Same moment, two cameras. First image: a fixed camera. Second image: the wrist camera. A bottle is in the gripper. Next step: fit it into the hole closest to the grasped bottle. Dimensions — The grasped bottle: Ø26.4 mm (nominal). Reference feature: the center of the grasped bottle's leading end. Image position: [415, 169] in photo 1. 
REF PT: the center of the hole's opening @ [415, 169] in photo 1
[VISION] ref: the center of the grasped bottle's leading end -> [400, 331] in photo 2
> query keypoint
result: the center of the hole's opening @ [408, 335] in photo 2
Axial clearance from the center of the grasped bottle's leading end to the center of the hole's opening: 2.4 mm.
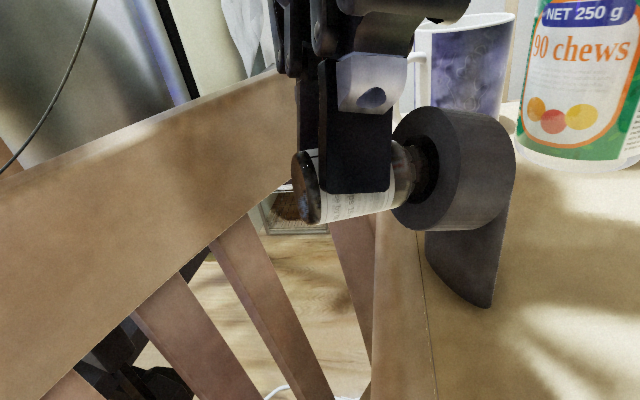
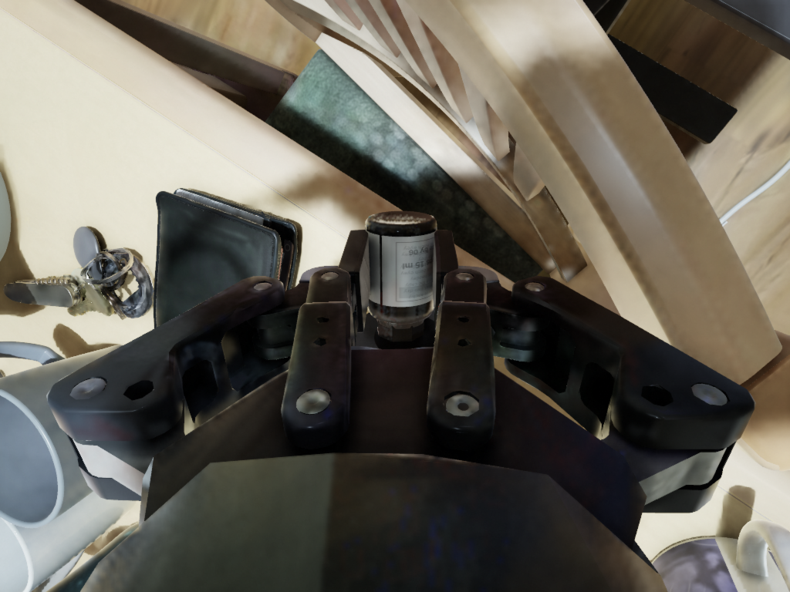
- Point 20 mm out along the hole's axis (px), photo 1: [370, 166]
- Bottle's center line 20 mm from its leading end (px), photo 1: [367, 177]
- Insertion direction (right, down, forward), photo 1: [0.94, 0.01, 0.35]
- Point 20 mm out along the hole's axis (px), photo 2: [405, 293]
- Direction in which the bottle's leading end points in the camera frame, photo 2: [0.00, 0.93, 0.38]
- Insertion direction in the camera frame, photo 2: [0.06, 0.83, 0.56]
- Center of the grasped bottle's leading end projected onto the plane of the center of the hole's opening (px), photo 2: [400, 335]
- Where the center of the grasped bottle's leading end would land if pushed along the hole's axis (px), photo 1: [420, 169]
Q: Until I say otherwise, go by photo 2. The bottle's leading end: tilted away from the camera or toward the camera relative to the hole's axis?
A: Toward
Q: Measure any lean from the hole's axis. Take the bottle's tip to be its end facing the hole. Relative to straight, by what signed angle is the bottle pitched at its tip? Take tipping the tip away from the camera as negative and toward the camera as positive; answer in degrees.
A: +12°
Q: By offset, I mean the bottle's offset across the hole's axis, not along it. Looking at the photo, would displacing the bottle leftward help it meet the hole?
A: No
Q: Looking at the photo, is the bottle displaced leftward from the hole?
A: Yes
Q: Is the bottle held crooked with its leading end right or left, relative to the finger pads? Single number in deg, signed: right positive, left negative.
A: -1
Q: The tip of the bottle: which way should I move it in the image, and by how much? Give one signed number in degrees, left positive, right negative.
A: -4°
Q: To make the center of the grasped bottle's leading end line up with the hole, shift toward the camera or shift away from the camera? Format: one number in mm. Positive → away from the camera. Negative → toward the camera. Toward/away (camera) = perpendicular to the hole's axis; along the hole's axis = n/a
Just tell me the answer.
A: 0.1
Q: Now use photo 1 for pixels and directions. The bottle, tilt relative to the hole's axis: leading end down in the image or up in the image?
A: Up
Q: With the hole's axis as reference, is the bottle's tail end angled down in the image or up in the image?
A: Down
